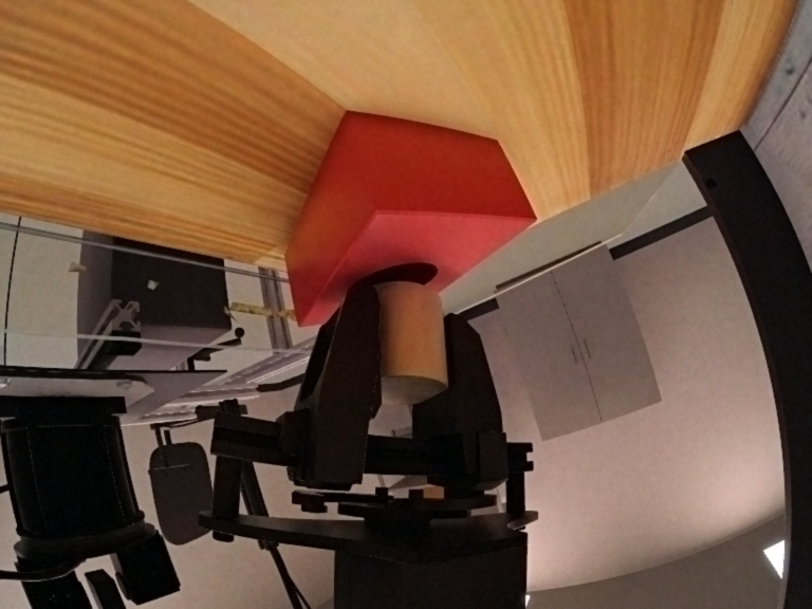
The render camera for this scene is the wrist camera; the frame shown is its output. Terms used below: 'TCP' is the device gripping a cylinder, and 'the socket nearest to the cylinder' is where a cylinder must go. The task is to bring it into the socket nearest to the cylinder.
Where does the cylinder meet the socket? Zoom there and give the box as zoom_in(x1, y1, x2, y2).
zoom_in(290, 190, 510, 410)
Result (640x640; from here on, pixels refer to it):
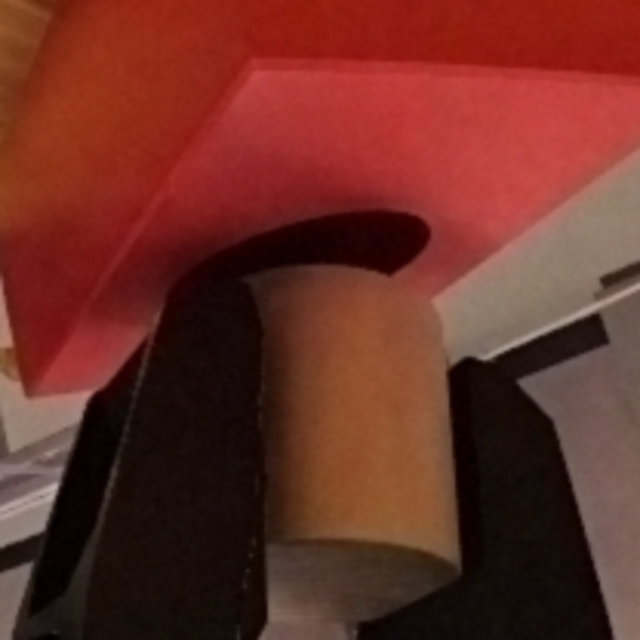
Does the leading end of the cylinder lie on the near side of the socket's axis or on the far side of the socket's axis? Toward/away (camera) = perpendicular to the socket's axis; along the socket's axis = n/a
far side
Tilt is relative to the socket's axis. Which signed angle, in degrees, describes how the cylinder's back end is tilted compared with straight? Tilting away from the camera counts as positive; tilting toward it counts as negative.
-17°
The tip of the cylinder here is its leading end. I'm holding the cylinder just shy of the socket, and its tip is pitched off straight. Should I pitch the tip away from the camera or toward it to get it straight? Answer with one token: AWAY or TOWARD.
TOWARD
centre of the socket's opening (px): (299, 273)
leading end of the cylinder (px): (316, 333)
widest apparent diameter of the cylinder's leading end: 251 px
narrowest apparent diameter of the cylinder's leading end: 132 px
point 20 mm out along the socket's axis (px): (349, 443)
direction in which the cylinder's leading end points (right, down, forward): [-0.02, -0.85, 0.52]
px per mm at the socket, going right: 9.0
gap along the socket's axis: 6.7 mm
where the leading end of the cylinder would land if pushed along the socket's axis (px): (300, 278)
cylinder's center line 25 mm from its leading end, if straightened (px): (381, 549)
